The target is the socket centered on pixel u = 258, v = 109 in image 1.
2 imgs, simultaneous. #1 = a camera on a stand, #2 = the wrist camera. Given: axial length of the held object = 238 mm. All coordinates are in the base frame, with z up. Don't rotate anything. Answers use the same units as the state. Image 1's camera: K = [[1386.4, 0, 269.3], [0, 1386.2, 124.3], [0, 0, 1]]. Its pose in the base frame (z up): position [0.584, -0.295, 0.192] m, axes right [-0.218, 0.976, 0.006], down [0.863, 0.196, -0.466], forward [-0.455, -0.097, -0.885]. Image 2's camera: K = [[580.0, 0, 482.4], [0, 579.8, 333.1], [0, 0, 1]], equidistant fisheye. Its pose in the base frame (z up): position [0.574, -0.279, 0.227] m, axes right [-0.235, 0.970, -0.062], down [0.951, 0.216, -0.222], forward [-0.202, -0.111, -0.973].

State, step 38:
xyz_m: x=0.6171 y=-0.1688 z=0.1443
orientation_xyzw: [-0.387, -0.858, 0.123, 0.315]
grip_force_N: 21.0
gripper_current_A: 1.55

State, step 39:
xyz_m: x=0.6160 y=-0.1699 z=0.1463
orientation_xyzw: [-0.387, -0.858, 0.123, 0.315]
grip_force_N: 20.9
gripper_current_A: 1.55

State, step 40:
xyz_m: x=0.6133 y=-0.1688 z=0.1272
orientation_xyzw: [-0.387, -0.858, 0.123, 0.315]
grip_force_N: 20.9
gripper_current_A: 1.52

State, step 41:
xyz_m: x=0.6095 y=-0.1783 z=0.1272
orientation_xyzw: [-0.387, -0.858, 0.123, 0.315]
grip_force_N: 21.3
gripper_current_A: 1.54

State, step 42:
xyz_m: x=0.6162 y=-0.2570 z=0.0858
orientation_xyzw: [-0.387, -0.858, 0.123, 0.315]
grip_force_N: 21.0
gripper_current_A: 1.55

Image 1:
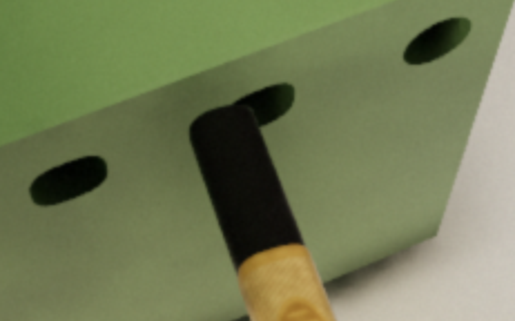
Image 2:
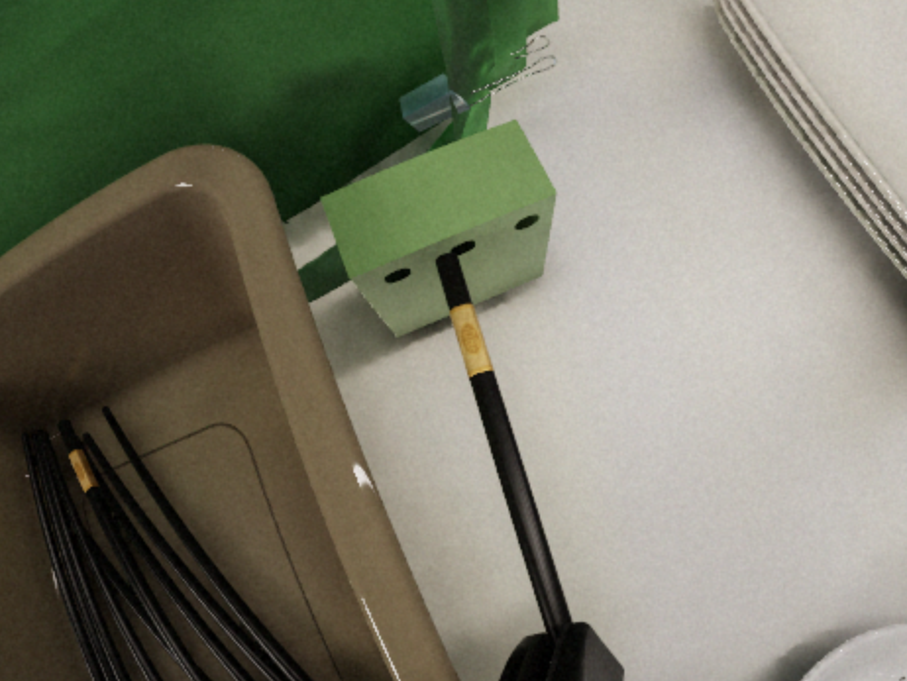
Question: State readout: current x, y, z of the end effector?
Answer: x=0.6162 y=-0.2570 z=0.0858

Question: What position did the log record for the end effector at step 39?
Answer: x=0.6160 y=-0.1699 z=0.1463

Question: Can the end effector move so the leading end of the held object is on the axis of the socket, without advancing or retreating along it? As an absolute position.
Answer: x=0.6126 y=-0.2522 z=0.0770
